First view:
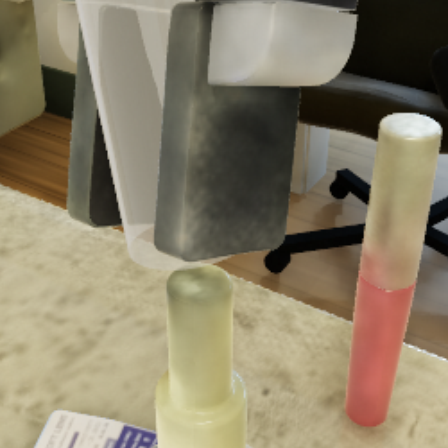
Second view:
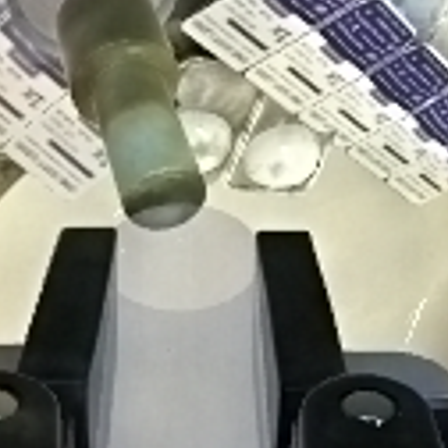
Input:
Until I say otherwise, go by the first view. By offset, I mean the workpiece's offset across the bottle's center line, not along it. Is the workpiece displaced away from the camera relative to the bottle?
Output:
No

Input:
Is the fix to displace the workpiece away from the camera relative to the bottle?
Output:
Yes

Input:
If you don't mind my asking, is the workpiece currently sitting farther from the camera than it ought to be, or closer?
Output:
closer

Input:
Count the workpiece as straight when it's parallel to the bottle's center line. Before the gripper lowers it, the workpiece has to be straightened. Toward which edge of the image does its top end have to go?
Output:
Right

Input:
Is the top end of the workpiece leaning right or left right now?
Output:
Left

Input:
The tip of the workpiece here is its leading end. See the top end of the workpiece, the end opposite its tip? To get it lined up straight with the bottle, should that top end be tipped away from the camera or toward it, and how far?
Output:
Toward the camera, 10 degrees.

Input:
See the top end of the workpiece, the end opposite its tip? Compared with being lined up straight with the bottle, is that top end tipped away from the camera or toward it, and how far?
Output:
Away from the camera, 10 degrees.

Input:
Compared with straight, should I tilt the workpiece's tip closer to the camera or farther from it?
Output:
Farther from the camera.

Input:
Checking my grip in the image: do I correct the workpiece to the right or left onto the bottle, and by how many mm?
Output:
Right, 1.6 mm

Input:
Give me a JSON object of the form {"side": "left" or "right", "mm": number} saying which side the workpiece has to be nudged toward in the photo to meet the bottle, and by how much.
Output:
{"side": "right", "mm": 1.6}
